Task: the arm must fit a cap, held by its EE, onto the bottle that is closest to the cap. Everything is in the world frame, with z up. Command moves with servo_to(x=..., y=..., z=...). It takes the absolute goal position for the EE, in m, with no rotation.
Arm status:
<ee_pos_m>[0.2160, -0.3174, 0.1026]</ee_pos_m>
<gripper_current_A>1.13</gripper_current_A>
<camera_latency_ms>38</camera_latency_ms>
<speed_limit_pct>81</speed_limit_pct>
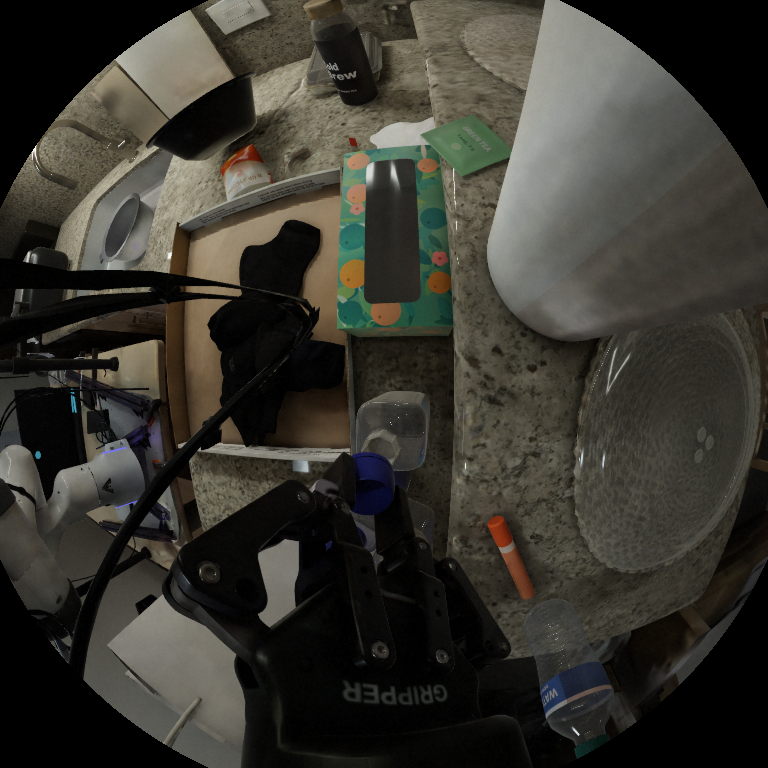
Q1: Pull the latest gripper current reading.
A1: 1.13 A
